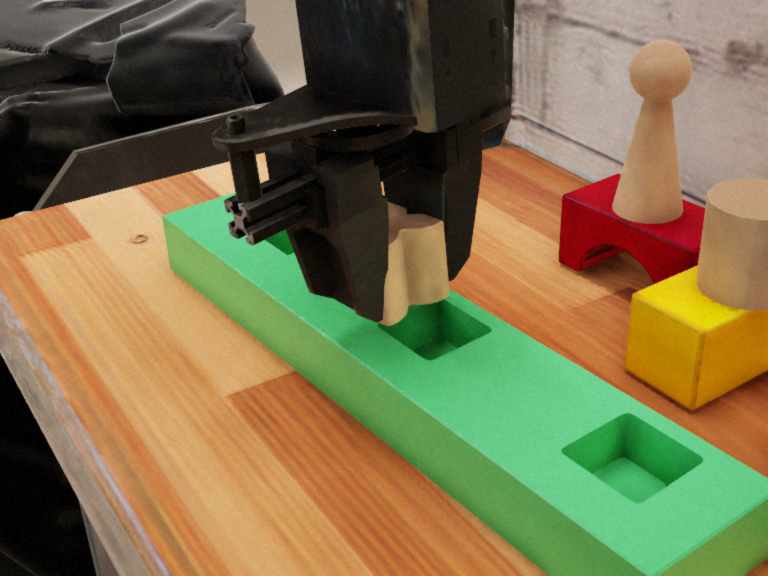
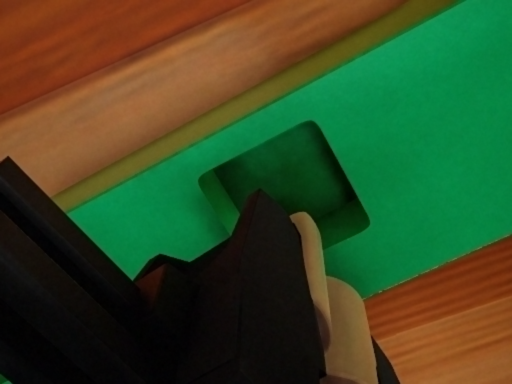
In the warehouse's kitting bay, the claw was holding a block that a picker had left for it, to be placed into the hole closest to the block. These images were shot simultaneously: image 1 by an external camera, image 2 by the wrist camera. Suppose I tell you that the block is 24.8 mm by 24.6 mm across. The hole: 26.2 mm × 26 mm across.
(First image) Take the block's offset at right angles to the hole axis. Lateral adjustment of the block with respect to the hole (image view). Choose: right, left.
Right
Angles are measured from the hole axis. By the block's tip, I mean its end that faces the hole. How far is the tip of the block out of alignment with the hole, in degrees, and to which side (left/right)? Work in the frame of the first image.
4 degrees, right
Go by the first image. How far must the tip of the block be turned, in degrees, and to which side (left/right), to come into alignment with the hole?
4 degrees, left
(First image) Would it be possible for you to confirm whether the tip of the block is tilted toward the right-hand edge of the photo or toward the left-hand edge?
It is tilted toward the right-hand edge.
